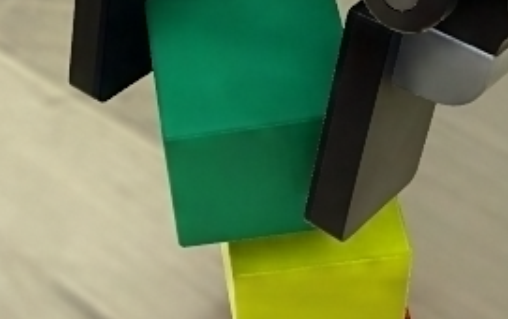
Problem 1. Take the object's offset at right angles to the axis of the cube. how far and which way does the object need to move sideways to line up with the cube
8.2 mm right

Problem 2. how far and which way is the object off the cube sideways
8.2 mm left

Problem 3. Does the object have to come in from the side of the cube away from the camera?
Yes

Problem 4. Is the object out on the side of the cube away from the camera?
Yes

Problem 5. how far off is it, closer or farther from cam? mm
farther, 3.0 mm
